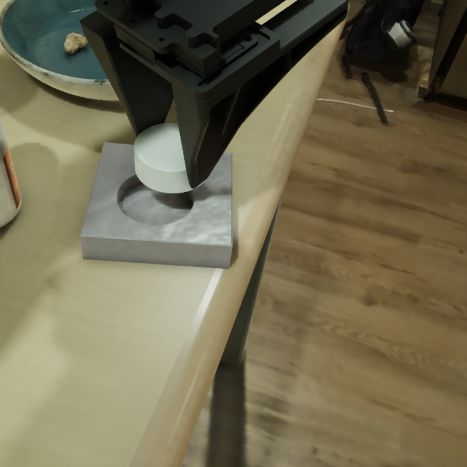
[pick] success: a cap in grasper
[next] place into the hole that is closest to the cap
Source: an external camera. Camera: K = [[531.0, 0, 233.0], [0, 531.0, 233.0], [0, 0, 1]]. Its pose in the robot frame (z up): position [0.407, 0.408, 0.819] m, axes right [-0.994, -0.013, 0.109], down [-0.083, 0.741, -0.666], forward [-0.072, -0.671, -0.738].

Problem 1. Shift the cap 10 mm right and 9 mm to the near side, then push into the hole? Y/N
No. That move goes the wrong way. Shift the cap 10 mm left and 9 mm to the near side. Then slide it straight in.
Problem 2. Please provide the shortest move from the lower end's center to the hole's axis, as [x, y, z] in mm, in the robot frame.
[8.8, 9.9, 0.0]
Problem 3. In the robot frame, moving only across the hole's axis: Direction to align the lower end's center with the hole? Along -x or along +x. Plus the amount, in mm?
+x, 9 mm
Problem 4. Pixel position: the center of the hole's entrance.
(155, 196)
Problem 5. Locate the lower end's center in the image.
(172, 167)
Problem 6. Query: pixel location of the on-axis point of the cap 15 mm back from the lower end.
(172, 148)
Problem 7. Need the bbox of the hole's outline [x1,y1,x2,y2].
[116, 171, 194, 224]
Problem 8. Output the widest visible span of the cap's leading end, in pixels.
74 px
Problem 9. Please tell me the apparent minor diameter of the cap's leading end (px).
49 px
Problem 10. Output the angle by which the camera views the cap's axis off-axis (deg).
48°
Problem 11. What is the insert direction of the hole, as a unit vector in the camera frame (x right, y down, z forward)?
[-0.11, 0.67, 0.74]
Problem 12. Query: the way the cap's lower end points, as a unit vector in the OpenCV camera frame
[-0.09, 0.66, 0.74]
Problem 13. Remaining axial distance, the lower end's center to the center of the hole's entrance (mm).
16 mm
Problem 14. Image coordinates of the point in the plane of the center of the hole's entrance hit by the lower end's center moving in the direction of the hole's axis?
(172, 186)
